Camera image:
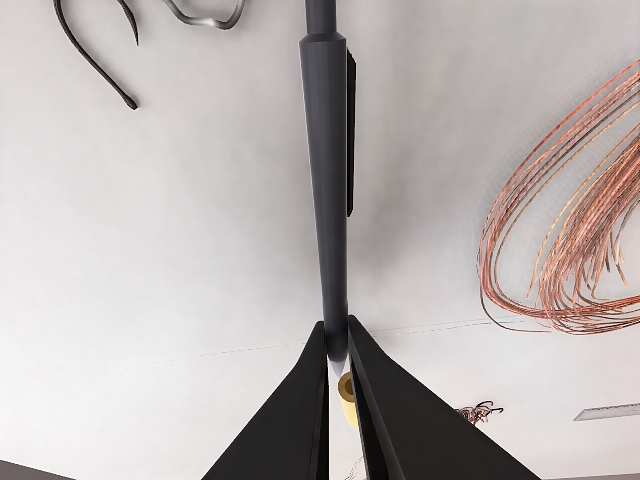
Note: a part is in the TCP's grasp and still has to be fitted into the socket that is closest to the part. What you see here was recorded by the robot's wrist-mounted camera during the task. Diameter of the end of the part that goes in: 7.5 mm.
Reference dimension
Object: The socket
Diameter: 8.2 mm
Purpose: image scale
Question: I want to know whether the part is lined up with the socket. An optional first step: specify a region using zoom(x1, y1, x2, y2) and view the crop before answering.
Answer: zoom(290, 320, 390, 420)
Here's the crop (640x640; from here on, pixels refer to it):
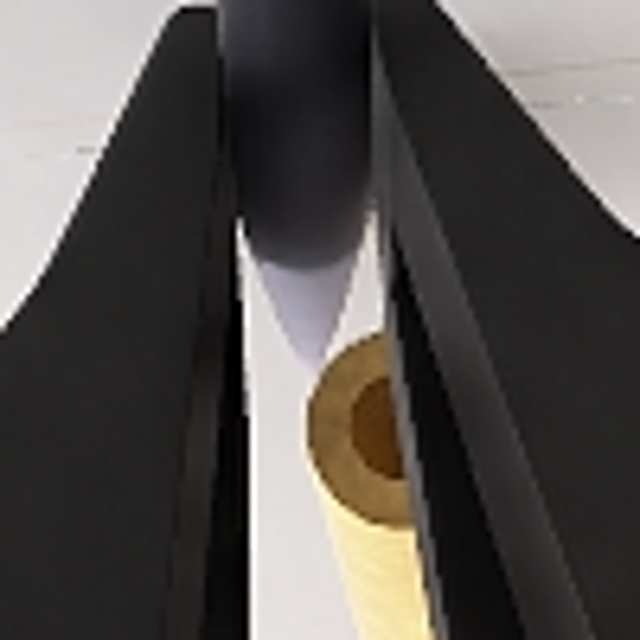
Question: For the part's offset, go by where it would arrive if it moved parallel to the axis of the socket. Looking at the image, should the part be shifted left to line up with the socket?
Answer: No
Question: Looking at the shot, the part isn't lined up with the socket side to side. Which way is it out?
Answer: Left
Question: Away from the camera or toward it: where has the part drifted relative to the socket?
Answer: Toward it
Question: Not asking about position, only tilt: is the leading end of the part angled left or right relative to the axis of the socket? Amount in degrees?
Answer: Left, 6°
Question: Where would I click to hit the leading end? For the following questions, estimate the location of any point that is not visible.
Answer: [311, 374]
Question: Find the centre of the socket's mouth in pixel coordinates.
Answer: [400, 425]
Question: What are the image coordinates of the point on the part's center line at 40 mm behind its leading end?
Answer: [301, 82]
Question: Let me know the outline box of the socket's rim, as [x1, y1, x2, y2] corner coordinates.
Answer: [348, 372, 451, 481]
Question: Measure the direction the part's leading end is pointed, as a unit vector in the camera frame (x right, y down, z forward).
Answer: [0.06, 0.77, 0.64]
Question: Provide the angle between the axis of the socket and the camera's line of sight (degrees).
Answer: 21°
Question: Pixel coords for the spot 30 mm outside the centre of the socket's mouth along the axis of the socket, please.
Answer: [367, 252]
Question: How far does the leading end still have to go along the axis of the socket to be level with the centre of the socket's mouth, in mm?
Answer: 14.8 mm
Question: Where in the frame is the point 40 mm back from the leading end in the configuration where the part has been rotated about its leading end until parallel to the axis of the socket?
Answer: [239, 94]
